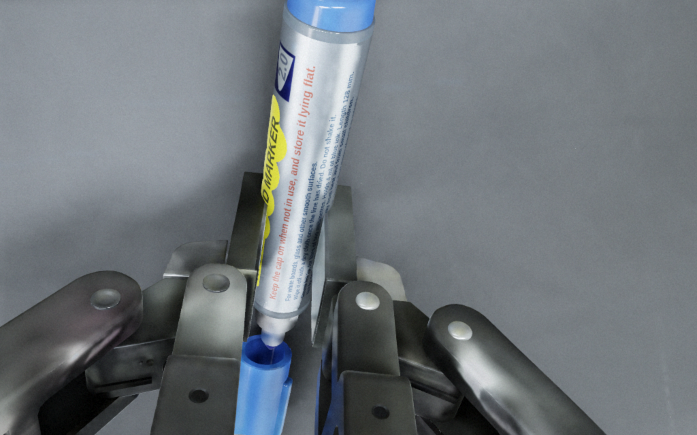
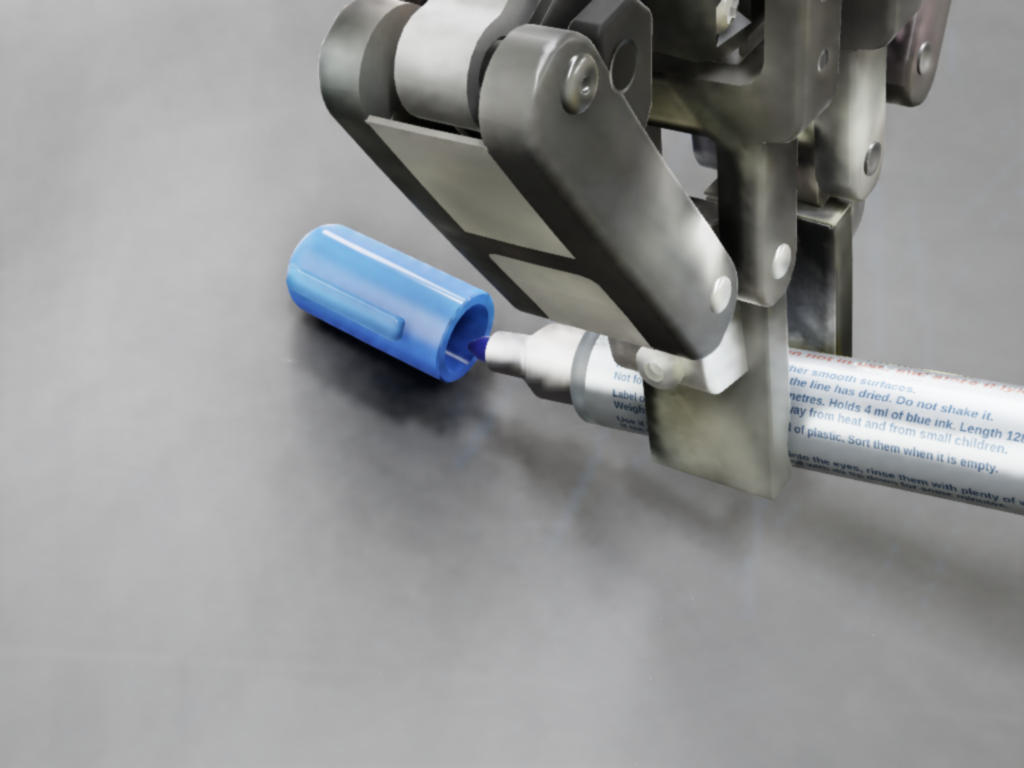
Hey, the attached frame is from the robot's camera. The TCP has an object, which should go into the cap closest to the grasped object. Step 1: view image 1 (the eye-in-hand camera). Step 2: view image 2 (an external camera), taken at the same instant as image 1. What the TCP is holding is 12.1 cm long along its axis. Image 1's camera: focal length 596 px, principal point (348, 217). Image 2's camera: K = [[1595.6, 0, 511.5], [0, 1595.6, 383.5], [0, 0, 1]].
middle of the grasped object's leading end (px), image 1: (270, 347)
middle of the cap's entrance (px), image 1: (264, 351)
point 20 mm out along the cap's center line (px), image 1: (273, 299)
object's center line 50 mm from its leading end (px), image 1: (289, 240)
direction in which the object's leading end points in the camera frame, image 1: [-0.19, 0.71, 0.67]
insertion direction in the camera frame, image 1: [-0.19, 0.89, 0.42]
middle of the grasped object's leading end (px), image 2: (469, 346)
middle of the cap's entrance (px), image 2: (466, 338)
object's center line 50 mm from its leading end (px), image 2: (719, 393)
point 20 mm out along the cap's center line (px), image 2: (561, 384)
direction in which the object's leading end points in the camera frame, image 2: [-0.81, -0.16, 0.57]
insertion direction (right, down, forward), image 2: [-0.83, -0.41, 0.39]
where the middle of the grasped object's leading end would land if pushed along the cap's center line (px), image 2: (461, 342)
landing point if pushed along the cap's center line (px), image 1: (269, 352)
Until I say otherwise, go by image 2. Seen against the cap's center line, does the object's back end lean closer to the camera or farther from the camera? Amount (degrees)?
closer, 12.7 deg
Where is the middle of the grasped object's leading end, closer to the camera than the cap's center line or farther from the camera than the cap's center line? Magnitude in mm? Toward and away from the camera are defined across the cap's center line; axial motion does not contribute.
closer, 1.2 mm
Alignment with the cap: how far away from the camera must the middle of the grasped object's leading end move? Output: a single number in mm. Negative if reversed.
1.2
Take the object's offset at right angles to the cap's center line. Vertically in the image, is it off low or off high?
Low
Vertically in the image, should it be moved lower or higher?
Higher
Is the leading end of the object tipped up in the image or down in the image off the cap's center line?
down
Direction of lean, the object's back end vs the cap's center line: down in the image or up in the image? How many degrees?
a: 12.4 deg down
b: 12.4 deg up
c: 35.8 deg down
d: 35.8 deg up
b
